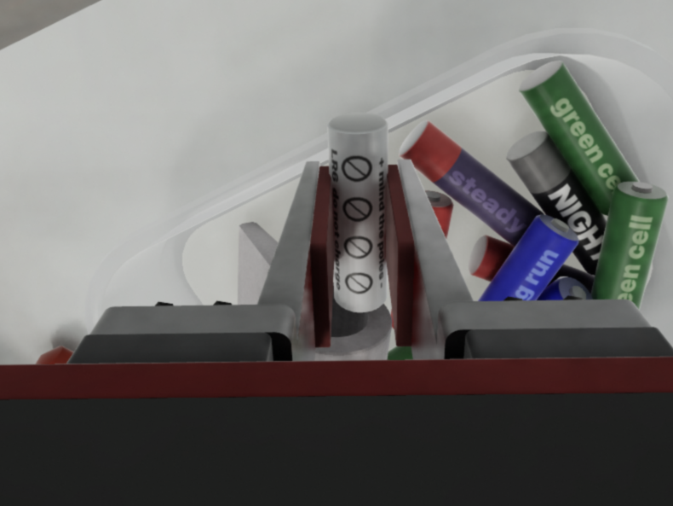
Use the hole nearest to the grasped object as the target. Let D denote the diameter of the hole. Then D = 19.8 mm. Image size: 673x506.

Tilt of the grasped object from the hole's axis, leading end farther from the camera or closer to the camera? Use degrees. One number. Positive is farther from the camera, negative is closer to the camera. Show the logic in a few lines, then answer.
Leading end at (360, 302)
50 mm back along its center line: (357, 121)
If it were straight, that would be at (382, 120)
The difference has a component of 2.3 px closer to the camera
At about 1.23 px/mm, that's 2.3 / 1.23 = 1.9 mm
Its rear end leans asin(1.9 / 50) = 2° that way, so its leading end points farther from the camera
So: 2
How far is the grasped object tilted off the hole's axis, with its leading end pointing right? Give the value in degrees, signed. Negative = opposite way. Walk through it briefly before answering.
Leading end at (360, 302)
50 mm back along its center line: (357, 121)
If it were straight, that would be at (382, 120)
The difference has a component of 25.1 px left
At about 4.36 px/mm, that's 25.1 / 4.36 = 5.8 mm
Its rear end leans asin(5.8 / 50) = 7° that way, so its leading end points right
So: 7
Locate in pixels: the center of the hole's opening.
(332, 314)
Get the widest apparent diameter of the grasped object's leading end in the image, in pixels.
48 px
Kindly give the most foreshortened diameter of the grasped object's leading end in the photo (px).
28 px
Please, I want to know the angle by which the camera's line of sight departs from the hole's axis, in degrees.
55°
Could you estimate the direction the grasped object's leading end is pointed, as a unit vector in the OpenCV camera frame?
[0.03, 0.90, 0.44]
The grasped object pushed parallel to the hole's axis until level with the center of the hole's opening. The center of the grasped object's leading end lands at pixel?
(358, 316)
